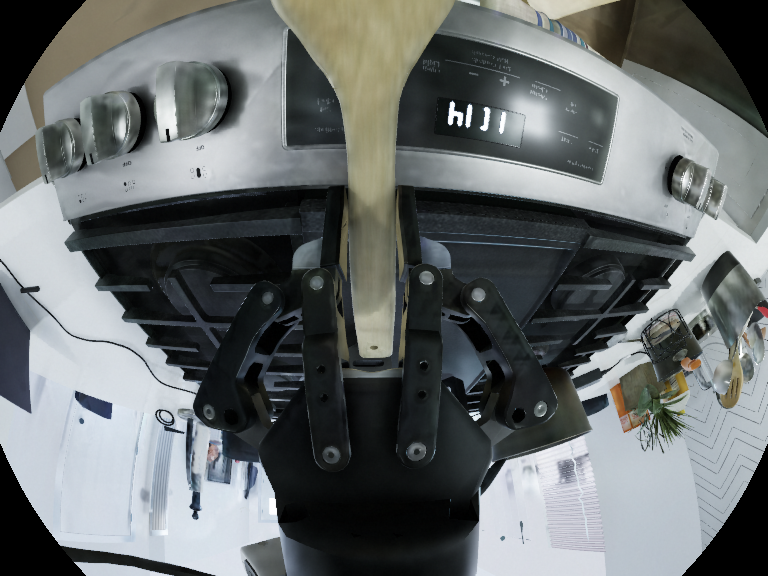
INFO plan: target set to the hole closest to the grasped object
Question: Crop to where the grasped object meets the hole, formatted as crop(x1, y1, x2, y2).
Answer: crop(310, 270, 450, 410)
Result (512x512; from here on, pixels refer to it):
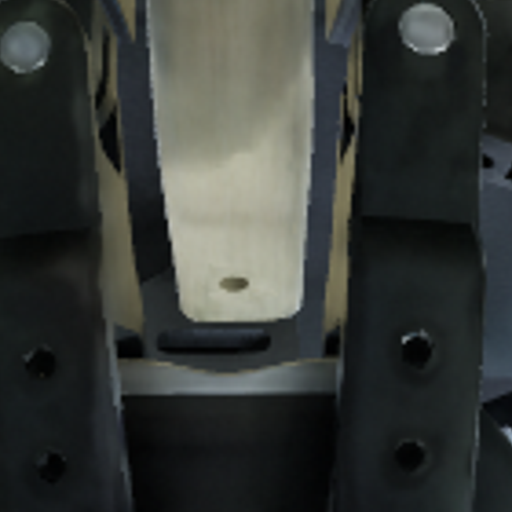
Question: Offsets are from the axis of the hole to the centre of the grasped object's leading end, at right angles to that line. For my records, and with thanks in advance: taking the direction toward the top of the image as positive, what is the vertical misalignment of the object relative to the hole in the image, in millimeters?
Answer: +5.2 mm
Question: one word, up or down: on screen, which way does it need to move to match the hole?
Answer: down
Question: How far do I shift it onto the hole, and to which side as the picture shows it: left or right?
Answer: 4.2 mm to the left
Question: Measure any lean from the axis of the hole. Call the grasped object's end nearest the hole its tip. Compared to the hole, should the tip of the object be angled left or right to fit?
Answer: Left.
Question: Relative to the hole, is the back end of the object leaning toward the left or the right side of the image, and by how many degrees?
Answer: Toward the left side, 10.7 degrees
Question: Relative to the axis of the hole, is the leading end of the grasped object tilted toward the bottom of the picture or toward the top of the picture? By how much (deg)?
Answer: down, 17.7 degrees
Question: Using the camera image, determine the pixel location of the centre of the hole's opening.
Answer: [213, 341]
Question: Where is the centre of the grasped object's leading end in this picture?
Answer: [241, 311]
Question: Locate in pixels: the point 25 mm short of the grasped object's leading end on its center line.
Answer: [238, 256]
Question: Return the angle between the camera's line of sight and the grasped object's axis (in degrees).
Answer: 26.9 degrees
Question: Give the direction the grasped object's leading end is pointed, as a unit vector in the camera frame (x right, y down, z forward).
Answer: [0.00, 0.65, 0.76]
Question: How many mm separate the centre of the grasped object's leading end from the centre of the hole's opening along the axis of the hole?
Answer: Hard to tell from nearly end-on: probably 0 to 21 mm. A side view would help.
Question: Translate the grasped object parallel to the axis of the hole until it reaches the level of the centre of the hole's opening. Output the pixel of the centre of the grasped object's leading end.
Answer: [231, 320]
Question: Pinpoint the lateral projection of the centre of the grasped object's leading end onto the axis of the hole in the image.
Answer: [222, 334]
